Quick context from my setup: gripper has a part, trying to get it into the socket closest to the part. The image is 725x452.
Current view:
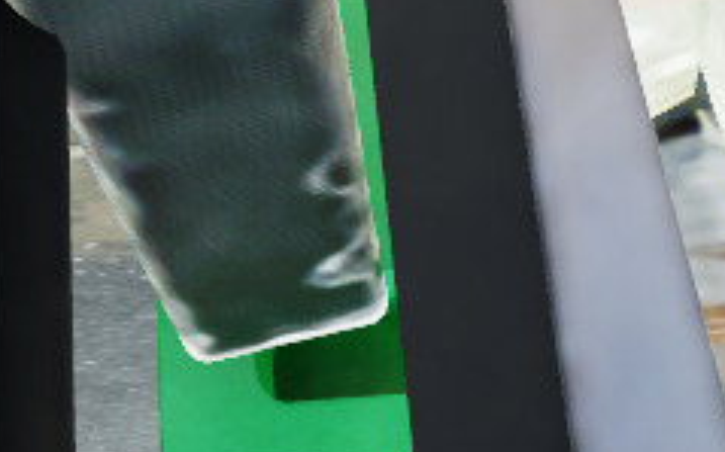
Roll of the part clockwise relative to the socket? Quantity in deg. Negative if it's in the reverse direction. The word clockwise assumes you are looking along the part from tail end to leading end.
-9.7
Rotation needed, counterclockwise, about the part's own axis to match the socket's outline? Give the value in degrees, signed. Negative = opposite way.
-9.7
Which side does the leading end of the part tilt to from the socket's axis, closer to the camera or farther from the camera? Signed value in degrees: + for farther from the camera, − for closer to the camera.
-1.2
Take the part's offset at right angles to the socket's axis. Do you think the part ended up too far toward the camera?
No
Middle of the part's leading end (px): (286, 314)
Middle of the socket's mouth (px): (382, 332)
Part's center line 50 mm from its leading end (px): (209, 99)
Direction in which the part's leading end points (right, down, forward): [0.10, 0.32, 0.94]
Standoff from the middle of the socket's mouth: 2.4 mm
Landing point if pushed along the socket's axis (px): (289, 321)
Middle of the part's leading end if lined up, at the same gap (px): (380, 325)
